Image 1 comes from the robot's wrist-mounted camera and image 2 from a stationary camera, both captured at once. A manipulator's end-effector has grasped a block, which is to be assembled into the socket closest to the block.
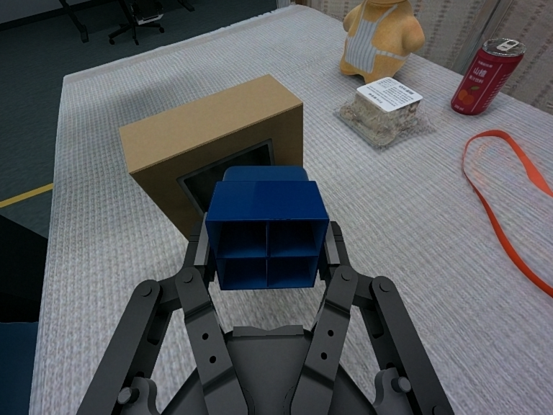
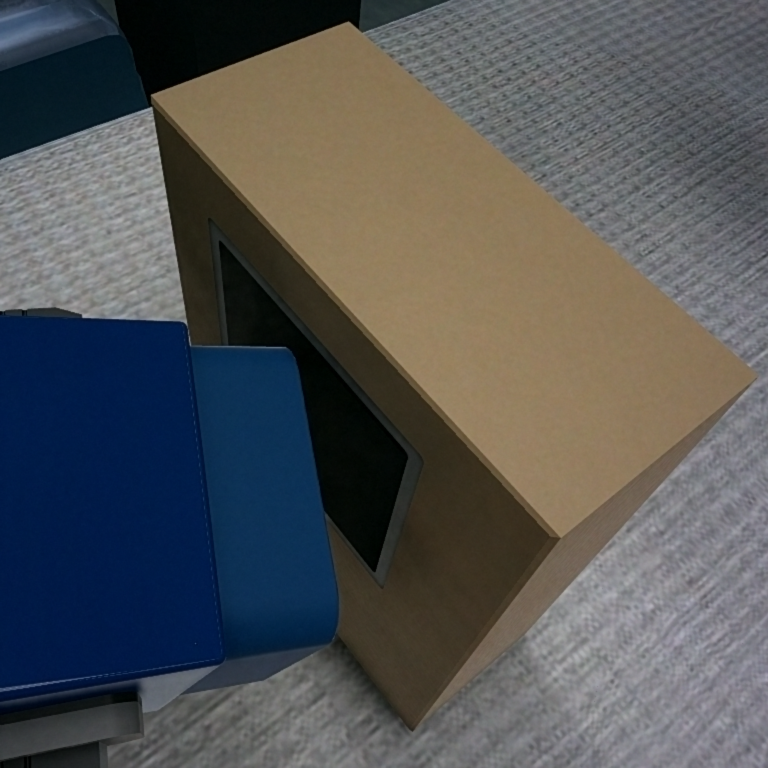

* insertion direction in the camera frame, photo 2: [0.77, -0.48, 0.41]

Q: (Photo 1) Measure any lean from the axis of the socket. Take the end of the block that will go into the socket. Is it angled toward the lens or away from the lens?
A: Away from the lens

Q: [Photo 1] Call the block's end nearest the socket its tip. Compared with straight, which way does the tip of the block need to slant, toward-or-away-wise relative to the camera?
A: Toward the camera

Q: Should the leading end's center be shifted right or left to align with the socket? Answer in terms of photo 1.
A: left
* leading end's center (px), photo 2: (273, 521)
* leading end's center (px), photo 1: (266, 199)
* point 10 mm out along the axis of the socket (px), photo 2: (266, 441)
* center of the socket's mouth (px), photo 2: (302, 419)
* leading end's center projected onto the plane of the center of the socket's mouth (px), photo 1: (255, 184)
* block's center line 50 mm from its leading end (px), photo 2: (19, 541)

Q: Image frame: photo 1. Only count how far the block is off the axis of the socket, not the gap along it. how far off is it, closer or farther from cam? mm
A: farther, 5.3 mm

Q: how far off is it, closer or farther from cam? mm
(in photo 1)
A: farther, 5.3 mm

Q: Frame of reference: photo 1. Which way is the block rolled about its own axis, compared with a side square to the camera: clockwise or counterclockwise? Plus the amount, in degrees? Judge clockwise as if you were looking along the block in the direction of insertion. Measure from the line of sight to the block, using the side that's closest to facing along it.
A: clockwise, 0.9°
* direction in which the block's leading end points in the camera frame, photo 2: [0.90, 0.00, 0.44]
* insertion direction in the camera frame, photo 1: [-0.48, -0.69, 0.54]
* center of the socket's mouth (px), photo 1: (237, 190)

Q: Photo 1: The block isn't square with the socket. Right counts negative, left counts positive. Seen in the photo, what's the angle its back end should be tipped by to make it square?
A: -20.0°
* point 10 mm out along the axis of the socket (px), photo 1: (242, 198)
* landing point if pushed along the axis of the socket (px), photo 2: (343, 474)
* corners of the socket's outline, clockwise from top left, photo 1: (182, 180), (267, 143), (275, 197), (212, 228)
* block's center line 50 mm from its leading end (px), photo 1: (267, 248)

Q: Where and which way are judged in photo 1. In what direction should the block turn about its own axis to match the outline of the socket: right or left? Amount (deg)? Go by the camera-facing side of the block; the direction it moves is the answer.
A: left, 11.1°

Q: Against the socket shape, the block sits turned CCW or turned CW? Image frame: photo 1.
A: CW
